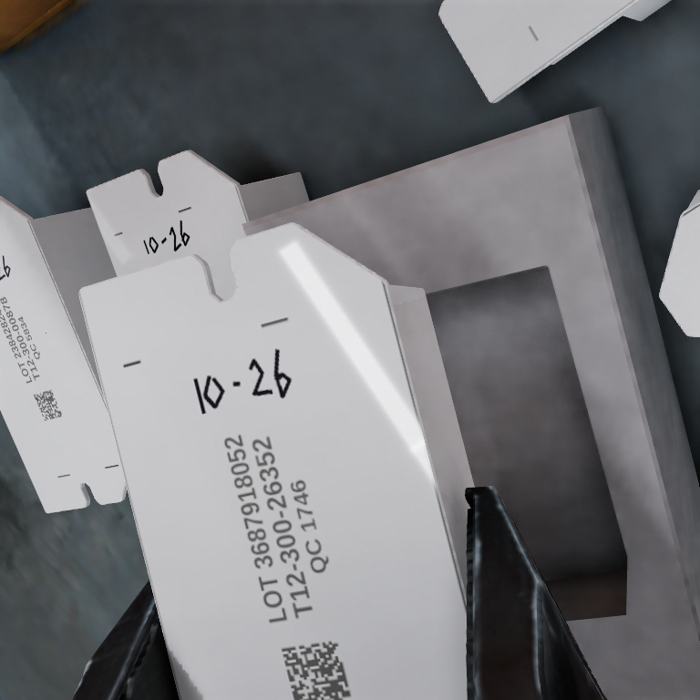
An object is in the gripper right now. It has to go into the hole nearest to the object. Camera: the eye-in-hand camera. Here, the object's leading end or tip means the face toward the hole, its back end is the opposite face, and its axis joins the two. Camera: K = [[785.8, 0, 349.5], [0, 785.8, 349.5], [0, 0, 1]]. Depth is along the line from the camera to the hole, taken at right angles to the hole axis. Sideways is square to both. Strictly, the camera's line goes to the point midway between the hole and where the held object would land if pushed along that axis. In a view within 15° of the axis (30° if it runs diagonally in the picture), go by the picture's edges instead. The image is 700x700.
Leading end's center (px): (351, 519)
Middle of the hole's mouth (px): (479, 467)
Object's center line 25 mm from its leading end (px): (297, 572)
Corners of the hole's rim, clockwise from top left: (323, 318), (547, 264), (646, 628), (425, 627)
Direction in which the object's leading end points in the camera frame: [0.27, -0.05, 0.96]
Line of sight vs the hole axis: 32°
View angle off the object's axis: 22°
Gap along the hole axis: 31.8 mm
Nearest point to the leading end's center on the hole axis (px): (413, 559)
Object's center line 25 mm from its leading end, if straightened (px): (263, 615)
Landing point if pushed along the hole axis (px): (427, 436)
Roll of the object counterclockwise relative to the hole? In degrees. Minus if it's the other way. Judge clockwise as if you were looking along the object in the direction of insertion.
1
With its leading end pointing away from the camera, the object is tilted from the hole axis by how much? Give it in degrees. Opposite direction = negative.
19
